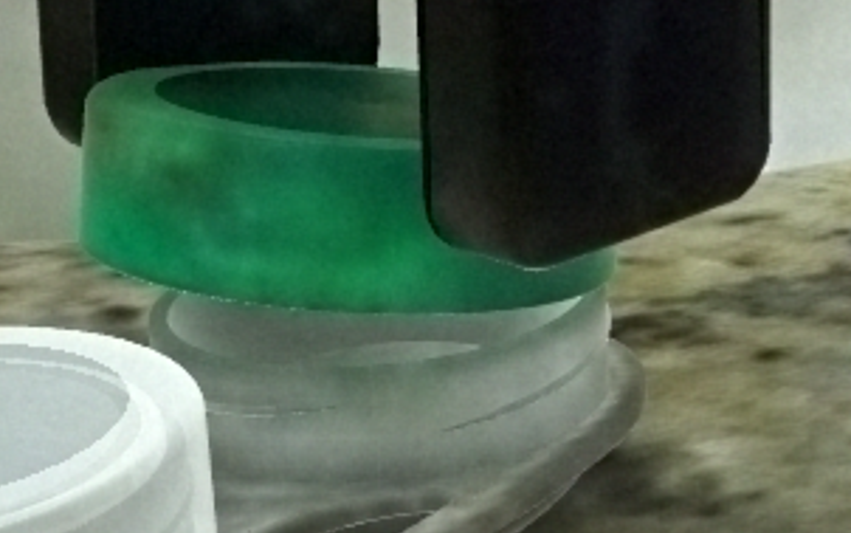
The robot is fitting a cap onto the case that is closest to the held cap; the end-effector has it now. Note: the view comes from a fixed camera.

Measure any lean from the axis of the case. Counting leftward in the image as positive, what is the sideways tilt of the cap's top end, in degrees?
-8.5°
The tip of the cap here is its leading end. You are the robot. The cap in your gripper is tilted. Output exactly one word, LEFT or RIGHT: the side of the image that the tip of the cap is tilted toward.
LEFT
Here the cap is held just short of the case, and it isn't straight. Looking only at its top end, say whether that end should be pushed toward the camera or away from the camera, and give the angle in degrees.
Toward the camera, 5.4°
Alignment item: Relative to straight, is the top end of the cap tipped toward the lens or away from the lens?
The top end is tipped 5.4° away from the lens.
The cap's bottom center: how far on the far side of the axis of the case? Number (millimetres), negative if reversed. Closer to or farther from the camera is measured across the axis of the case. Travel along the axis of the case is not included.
-2.0
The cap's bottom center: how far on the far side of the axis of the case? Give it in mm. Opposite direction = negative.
-2.0
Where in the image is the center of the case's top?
(379, 292)
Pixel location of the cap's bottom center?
(352, 253)
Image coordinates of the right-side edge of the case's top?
(605, 272)
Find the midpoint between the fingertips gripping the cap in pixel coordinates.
(415, 165)
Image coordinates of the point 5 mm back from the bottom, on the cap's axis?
(359, 170)
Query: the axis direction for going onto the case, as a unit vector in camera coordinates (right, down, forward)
[0.01, 0.96, 0.27]
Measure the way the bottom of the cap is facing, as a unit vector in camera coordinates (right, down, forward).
[-0.11, 0.98, 0.15]
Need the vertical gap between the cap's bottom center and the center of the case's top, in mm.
3.3 mm
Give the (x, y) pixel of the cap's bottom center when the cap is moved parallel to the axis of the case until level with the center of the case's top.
(356, 305)
